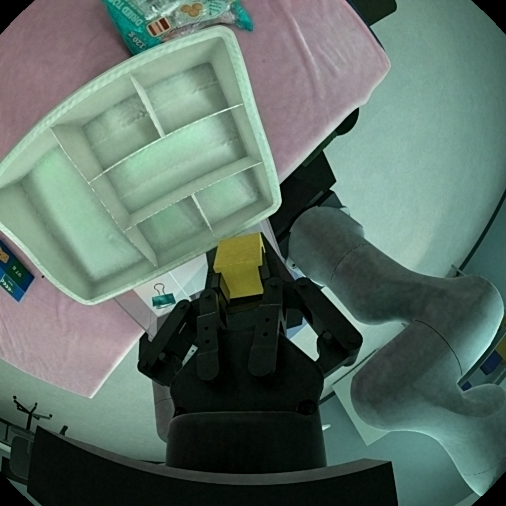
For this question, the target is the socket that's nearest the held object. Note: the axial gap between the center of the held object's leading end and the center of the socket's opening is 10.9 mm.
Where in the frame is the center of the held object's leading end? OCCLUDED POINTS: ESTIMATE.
[249, 280]
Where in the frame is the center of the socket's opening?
[242, 289]
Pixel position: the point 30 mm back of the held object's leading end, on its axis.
[239, 253]
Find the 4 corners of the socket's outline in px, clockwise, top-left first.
[218, 281], [256, 273], [268, 298], [225, 308]
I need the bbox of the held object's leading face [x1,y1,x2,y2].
[228, 263, 270, 299]
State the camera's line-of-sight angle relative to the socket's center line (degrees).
48.9 degrees
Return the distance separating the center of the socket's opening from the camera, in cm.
20.7 cm
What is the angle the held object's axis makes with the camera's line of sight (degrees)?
47.3 degrees
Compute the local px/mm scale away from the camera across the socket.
0.7
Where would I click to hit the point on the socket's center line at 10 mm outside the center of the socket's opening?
[240, 281]
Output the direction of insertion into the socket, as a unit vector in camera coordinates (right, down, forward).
[0.06, 0.84, 0.53]
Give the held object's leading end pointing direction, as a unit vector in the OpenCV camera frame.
[0.24, 0.77, 0.59]
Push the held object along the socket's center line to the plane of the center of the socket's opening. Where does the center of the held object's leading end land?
[250, 290]
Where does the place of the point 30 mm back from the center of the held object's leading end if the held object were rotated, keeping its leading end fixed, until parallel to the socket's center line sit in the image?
[246, 251]
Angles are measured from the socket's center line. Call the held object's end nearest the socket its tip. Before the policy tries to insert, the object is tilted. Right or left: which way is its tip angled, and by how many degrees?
Right, 11.0 degrees
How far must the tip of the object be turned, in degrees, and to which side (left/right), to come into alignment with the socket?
11.0 degrees, left
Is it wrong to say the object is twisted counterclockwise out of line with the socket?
Yes
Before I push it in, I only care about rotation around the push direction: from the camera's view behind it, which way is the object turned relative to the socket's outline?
Clockwise
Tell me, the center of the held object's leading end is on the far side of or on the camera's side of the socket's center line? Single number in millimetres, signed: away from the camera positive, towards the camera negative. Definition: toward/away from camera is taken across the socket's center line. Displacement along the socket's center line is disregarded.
-2
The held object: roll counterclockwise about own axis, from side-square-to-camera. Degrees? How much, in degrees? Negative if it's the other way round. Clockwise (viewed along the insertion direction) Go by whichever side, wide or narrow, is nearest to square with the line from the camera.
-15.3
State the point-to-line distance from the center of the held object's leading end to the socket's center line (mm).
7 mm
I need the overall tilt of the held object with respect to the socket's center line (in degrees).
11.8 degrees
